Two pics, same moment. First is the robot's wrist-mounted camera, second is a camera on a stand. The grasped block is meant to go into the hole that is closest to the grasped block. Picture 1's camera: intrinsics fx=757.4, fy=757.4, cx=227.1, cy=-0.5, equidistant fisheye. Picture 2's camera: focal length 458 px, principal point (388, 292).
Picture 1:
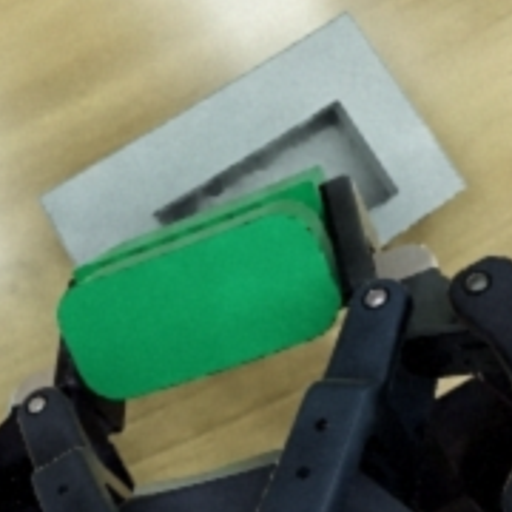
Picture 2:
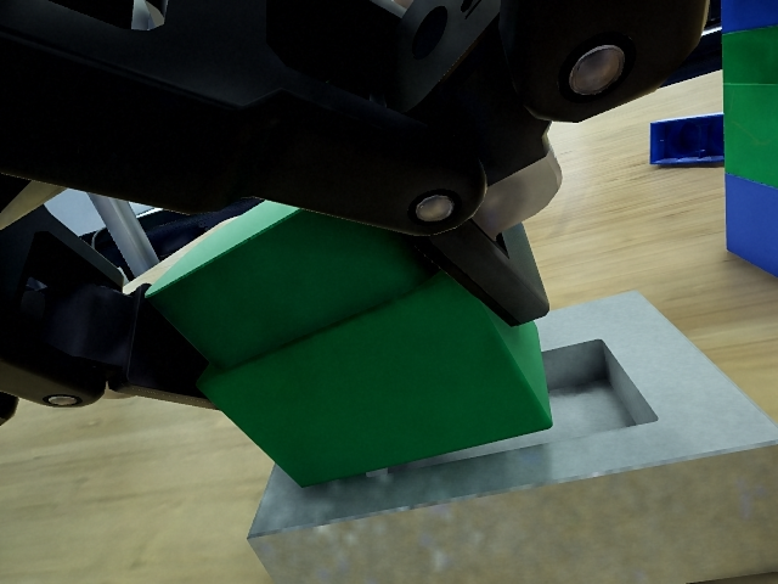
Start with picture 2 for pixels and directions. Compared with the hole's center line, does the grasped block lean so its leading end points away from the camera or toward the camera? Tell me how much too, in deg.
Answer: Away, 3 degrees

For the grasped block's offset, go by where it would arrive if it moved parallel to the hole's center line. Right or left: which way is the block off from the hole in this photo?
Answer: It's off to the left.

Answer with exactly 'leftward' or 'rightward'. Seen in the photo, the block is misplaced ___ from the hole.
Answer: leftward

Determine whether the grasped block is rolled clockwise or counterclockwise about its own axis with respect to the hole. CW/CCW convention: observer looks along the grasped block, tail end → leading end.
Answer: Clockwise

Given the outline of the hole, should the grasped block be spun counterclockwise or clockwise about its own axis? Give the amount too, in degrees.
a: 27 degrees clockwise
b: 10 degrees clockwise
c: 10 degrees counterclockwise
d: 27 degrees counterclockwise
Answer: c

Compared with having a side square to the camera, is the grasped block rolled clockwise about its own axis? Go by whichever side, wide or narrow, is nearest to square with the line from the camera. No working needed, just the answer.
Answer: Yes

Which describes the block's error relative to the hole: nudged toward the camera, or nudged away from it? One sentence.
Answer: It's nudged toward the camera.

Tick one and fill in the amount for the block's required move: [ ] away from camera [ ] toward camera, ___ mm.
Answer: Away from camera, 4.7 mm
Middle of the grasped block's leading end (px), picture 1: (237, 256)
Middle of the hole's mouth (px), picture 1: (276, 205)
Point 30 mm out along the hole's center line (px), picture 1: (281, 198)
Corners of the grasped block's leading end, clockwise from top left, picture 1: (118, 243), (319, 163), (363, 265), (159, 339)
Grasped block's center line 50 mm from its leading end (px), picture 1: (200, 303)
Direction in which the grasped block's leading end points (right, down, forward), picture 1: [0.17, 0.12, 0.98]
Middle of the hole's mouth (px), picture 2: (493, 402)
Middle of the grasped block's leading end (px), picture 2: (418, 407)
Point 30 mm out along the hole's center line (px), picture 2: (465, 301)
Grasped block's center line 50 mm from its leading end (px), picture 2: (293, 245)
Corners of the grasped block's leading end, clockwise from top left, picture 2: (333, 394), (537, 325), (553, 428), (299, 489)
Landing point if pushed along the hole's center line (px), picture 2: (427, 434)
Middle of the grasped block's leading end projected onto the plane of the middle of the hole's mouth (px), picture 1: (237, 256)
